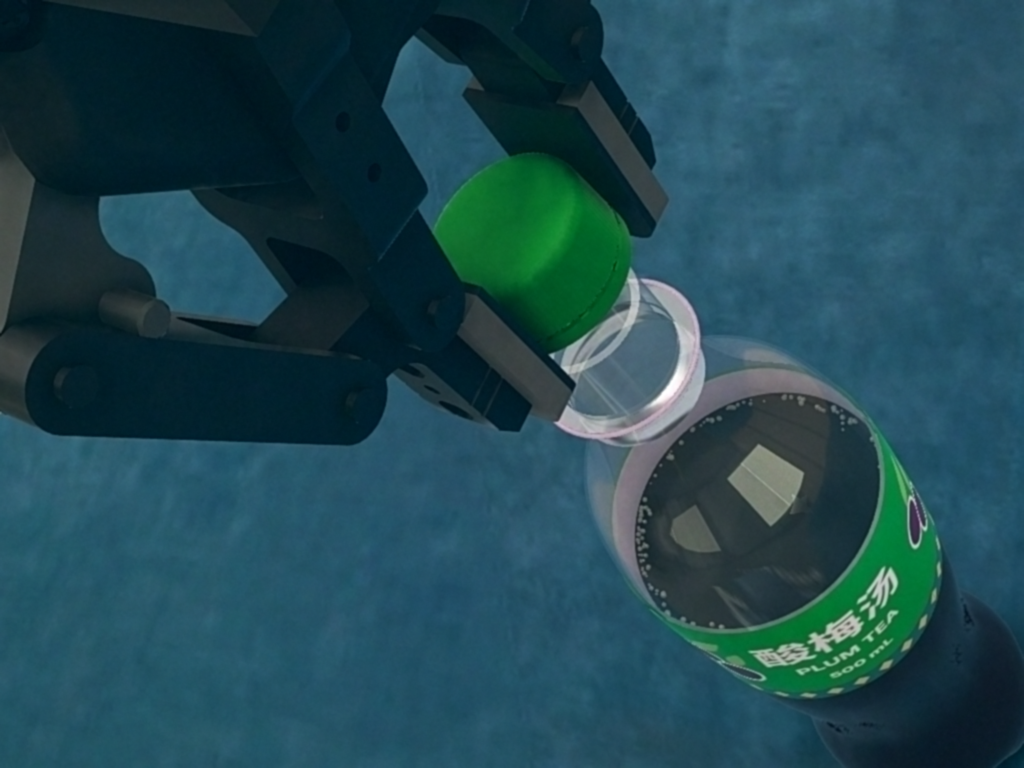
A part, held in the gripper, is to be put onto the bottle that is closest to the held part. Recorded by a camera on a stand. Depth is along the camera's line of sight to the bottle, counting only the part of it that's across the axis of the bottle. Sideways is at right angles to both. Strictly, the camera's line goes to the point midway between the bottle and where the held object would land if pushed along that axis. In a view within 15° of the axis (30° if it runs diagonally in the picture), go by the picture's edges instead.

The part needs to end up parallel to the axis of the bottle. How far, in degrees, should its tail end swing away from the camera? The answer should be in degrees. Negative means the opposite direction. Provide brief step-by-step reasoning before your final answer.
If it were straight, the part would be seen about 43° from end-on
It's seen about 47° from end-on
Its tail end leans 47 - 43 = 4° further from the camera, so its leading end points nearer to the camera
Answer: -4
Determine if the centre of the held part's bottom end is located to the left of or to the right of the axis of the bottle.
right
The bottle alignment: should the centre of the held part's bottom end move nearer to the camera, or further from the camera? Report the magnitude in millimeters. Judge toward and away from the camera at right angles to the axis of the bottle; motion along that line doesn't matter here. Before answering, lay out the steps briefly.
Leading end at x=552, y=278, bottle at x=574, y=311
Gap along the axis ≈ 12.3 mm
Pushed straight on, it lands at x=585, y=314
Its miss has a component of 9.1 px nearer to the camera
Scale that way ≈ 4.29 px/mm
Offset = 9.1 / 4.29 = 2.1 mm
Answer: further, 2.1 mm
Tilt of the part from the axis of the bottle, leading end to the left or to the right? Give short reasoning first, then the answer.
Leading end at x=552, y=278
10 mm back along its center line: x=520, y=247
If it were straight, that would be at x=524, y=247
The difference has a component of 2.9 px to the left
At about 6.13 px/mm, that's 2.9 / 6.13 = 0.5 mm
Its tail end leans asin(0.5 / 10) = 3° that way, so its leading end points to the right
Answer: right
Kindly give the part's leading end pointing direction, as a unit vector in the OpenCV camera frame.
[0.54, 0.46, 0.70]
